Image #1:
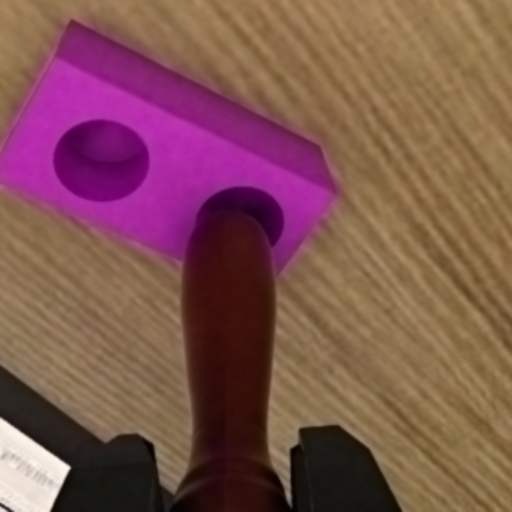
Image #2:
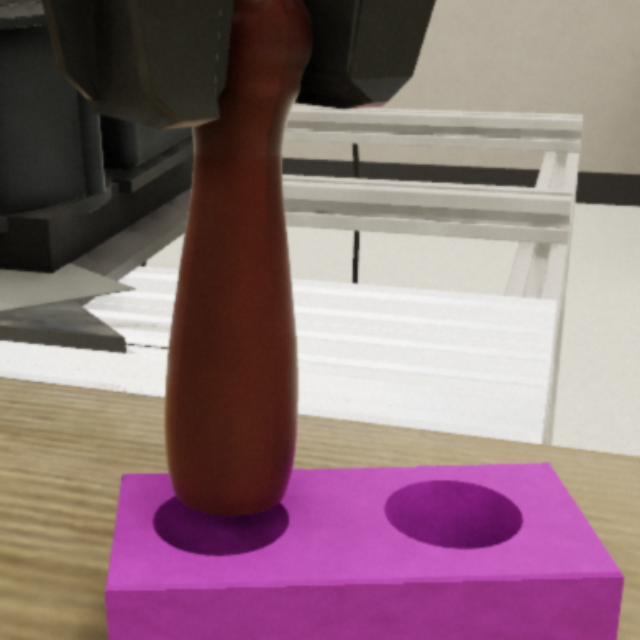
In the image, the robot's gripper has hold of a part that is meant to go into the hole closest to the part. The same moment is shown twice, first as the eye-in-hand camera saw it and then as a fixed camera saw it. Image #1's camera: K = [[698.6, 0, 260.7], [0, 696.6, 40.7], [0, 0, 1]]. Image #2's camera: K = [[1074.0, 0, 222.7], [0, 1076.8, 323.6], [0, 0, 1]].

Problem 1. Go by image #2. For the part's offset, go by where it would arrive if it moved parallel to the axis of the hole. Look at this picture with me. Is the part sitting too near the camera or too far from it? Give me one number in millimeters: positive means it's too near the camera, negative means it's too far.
-3 mm

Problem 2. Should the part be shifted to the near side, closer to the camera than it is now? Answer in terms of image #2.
Yes

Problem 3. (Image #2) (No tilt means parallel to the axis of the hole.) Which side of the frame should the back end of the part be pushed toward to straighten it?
Left

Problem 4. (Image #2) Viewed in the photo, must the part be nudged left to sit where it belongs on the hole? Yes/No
Yes

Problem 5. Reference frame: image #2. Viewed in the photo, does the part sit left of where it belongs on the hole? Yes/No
No

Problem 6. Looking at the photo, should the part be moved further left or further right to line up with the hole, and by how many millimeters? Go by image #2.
Further left, 1 mm

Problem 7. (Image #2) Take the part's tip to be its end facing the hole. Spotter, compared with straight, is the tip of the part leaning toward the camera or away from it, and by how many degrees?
Toward the camera, 2°
